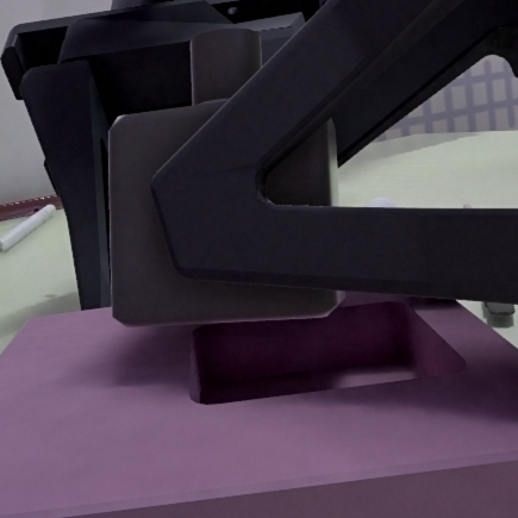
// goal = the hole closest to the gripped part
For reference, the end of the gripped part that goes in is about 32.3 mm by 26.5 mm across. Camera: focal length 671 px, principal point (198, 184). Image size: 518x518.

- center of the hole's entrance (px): (311, 345)
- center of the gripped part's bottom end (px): (237, 316)
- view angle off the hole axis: 69°
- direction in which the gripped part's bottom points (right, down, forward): [0.07, 0.99, -0.14]
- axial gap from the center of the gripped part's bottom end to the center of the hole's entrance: 4.9 mm
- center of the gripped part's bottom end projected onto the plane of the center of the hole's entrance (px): (241, 347)
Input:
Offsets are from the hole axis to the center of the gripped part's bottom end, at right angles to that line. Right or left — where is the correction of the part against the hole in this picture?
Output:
Right
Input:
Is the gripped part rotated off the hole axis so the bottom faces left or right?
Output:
left
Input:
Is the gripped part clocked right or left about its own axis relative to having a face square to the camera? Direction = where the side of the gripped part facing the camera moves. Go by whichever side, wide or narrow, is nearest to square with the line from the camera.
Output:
left
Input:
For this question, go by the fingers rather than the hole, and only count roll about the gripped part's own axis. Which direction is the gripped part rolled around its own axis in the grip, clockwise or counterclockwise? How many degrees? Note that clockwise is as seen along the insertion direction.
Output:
counterclockwise, 1°
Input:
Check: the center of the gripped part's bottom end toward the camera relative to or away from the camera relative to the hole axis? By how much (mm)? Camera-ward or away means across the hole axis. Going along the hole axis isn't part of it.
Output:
away, 2.3 mm
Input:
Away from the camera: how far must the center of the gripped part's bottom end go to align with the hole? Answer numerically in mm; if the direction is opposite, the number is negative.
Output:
-2.3
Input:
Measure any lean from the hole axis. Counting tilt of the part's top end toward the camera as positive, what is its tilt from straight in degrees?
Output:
-15°
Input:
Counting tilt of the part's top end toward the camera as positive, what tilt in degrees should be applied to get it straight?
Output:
15°
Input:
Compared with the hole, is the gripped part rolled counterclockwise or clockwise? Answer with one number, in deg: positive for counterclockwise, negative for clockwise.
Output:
-13
